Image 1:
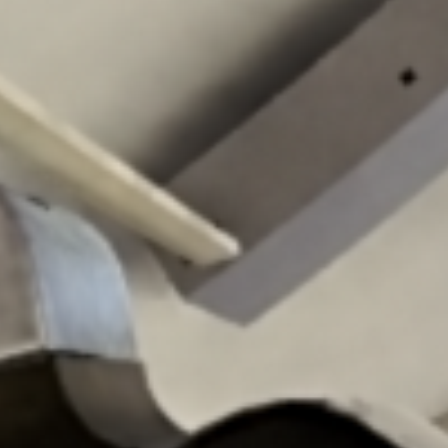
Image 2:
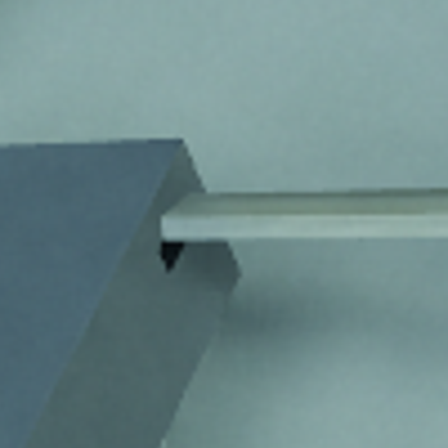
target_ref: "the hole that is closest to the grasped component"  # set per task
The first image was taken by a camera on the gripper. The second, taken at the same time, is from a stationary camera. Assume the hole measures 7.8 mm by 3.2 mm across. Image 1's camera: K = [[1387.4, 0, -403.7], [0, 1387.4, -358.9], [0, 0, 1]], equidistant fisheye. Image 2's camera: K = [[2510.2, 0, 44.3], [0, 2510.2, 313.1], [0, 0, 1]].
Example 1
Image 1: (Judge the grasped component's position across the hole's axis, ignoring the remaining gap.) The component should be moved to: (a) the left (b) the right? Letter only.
a

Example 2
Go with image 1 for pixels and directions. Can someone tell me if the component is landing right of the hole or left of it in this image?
It's landing right of it.

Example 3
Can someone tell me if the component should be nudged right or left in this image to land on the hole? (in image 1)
It should be nudged left.

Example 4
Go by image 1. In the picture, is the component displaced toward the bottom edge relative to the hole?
Yes

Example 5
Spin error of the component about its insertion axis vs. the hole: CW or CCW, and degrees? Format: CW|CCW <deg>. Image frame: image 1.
CW 21

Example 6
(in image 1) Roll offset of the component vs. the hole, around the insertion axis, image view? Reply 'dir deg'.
cw 21
